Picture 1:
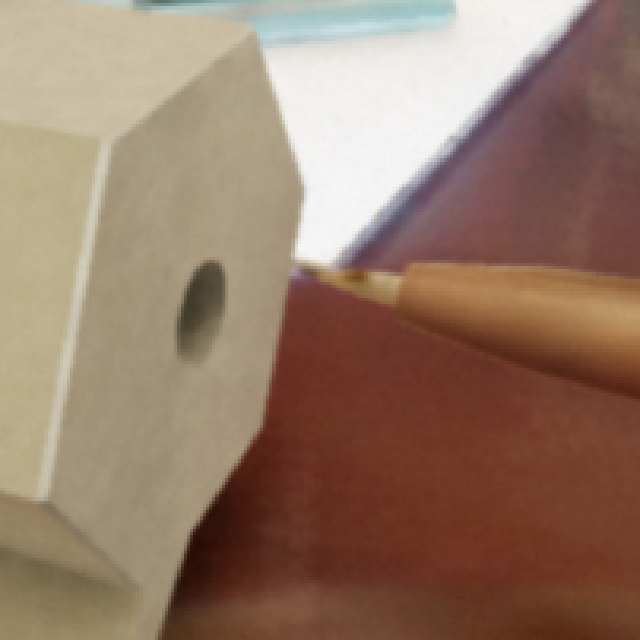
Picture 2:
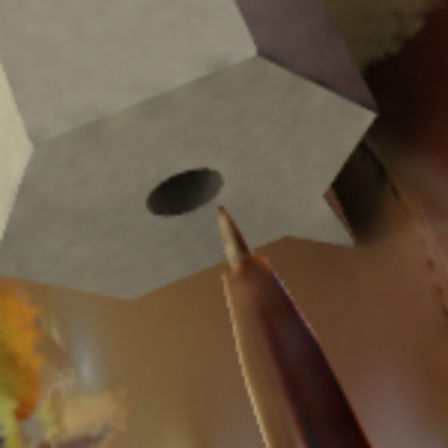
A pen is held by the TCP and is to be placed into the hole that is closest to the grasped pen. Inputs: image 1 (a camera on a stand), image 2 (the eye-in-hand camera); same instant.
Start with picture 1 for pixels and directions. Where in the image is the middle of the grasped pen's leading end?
(318, 274)
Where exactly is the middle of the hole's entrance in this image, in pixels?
(202, 314)
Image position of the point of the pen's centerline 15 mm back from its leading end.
(478, 307)
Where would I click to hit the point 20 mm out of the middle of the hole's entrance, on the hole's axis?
(417, 364)
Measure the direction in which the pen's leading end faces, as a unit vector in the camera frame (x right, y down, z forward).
[-0.91, -0.18, 0.38]
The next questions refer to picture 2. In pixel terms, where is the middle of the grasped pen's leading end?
(220, 207)
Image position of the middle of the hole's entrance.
(185, 192)
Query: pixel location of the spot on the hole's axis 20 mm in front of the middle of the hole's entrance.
(242, 330)
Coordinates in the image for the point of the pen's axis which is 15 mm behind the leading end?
(265, 318)
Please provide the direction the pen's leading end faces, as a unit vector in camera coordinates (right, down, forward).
[-0.36, -0.84, 0.40]
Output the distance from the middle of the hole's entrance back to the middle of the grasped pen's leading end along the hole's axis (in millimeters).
8.0 mm
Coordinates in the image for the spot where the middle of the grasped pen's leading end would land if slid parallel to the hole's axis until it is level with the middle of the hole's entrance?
(196, 153)
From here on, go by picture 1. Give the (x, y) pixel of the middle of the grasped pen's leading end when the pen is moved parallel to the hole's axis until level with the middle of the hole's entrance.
(239, 258)
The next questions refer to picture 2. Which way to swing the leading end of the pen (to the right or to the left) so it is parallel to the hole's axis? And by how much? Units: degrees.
Left, 1 deg
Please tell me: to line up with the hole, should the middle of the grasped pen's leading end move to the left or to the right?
Left
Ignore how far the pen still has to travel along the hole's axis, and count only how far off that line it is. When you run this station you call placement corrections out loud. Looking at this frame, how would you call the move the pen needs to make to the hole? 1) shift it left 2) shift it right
1
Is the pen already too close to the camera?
Yes
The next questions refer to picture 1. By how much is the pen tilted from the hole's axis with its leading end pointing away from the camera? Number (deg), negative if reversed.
1
